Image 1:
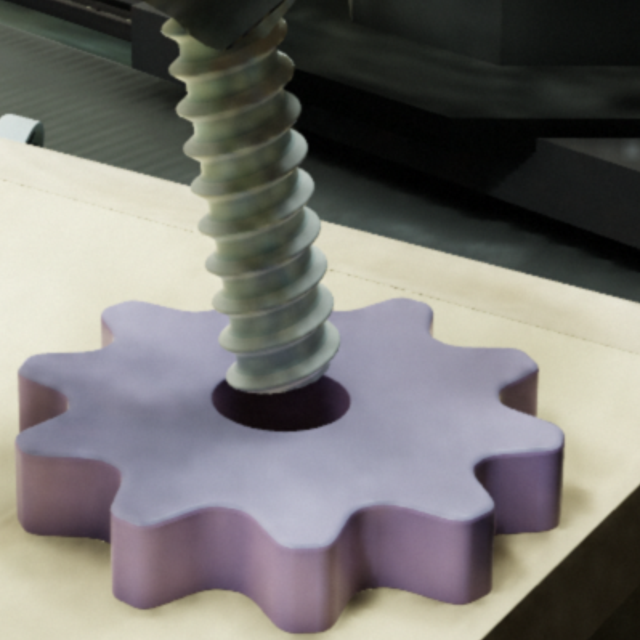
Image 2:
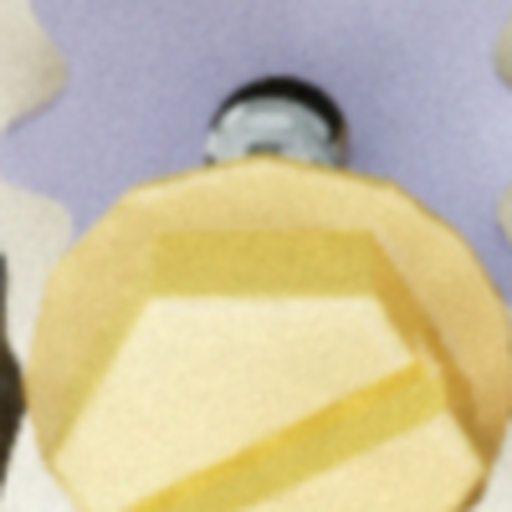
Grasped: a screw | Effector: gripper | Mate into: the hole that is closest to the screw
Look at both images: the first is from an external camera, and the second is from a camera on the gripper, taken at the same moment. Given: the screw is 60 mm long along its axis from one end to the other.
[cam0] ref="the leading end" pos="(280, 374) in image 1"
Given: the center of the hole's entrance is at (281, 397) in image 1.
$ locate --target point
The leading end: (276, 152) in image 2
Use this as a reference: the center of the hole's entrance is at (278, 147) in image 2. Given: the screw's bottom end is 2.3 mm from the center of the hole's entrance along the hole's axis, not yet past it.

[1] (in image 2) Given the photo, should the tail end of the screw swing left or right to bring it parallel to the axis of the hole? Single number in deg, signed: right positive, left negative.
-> 1
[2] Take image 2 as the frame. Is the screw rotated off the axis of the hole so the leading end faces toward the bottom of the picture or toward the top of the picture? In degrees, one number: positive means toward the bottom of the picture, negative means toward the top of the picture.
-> -9
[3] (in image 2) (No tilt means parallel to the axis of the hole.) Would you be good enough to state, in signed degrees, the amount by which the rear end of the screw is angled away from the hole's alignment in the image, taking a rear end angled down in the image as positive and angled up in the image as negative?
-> +9°
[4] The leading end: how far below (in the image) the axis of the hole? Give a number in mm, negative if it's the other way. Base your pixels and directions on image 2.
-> 0.0
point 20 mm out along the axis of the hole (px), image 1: (281, 207)
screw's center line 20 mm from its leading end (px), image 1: (247, 184)
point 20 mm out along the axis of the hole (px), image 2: (282, 192)
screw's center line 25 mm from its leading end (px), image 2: (274, 259)
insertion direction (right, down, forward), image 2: [0.12, -0.22, 0.97]
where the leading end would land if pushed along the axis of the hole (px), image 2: (275, 147)
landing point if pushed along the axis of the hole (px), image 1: (280, 396)
